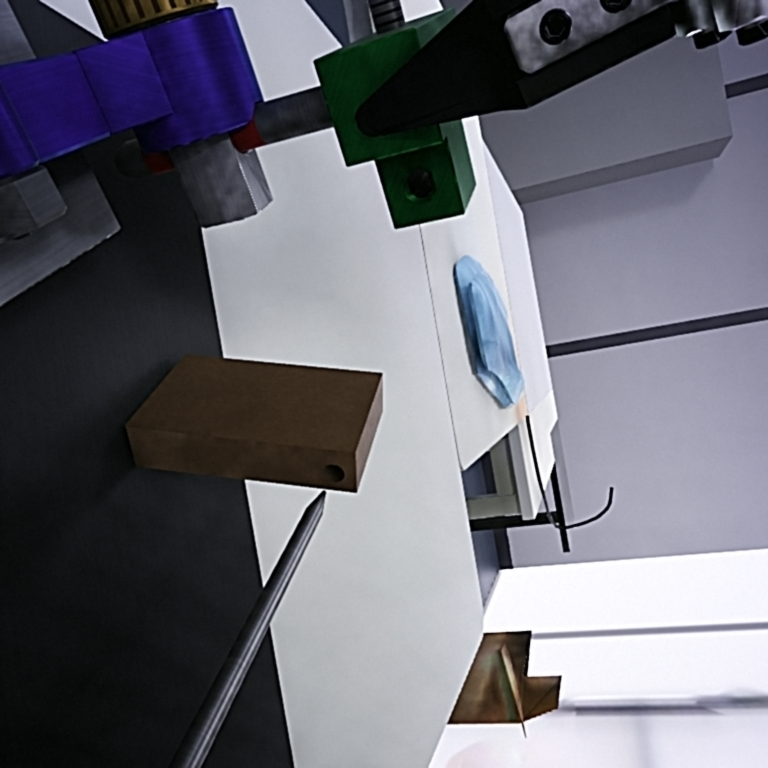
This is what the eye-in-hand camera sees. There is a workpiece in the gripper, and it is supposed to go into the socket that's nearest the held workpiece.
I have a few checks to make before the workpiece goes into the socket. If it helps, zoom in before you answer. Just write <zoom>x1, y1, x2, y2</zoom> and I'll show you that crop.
<zoom>250, 450, 390, 590</zoom>
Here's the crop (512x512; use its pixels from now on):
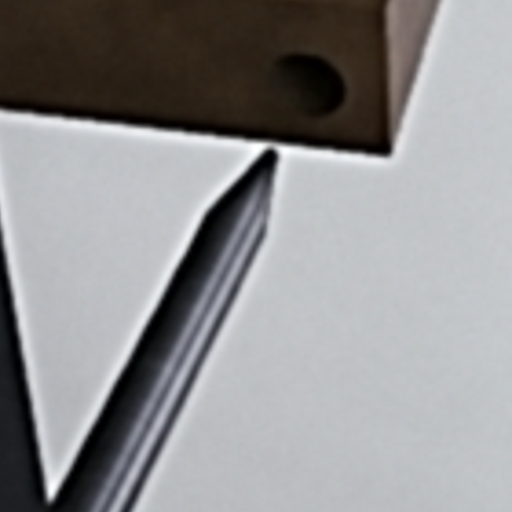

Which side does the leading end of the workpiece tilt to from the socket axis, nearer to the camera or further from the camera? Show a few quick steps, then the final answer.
If it were straight, the workpiece would be seen about 44° from end-on
It's seen about 35° from end-on
Its tail end leans 44 - 35 = 9° nearer to the camera, so its leading end points further from the camera
Answer: further

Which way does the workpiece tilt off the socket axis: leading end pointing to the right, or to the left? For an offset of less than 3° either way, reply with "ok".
right

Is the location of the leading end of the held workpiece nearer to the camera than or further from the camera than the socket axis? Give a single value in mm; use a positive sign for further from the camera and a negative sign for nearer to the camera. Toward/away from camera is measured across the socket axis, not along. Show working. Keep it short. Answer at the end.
Leading end at (272, 151), socket at (305, 85)
Gap along the axis ≈ 4.9 mm
Pushed straight in, it lands at (287, 112)
Its miss has a component of 31.1 px further from the camera
Scale that way ≈ 9.03 px/mm
Offset = 31.1 / 9.03 = 3.4 mm
Answer: 3.4
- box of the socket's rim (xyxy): [265, 53, 345, 117]
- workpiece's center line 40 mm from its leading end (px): (112, 466)
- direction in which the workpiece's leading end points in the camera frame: [0.18, -0.38, 0.91]
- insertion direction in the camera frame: [0.18, -0.53, 0.83]
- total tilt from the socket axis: 10°
